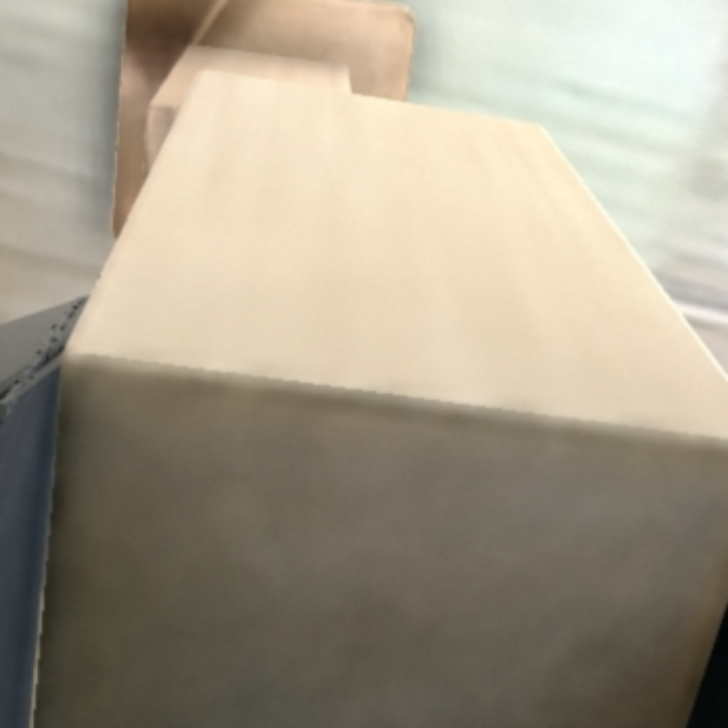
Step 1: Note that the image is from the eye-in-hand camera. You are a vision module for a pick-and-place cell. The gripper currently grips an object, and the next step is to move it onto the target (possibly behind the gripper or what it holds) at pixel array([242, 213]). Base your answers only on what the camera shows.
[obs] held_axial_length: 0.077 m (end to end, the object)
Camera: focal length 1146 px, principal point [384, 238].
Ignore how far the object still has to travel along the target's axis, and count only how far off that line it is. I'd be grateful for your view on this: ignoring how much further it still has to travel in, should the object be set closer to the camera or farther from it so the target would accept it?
farther
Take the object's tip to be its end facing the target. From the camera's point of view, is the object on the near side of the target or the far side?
The near side.
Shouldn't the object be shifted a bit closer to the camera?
No
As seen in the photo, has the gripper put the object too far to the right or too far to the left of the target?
It has put it too far to the right.
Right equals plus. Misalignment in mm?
14.9 mm
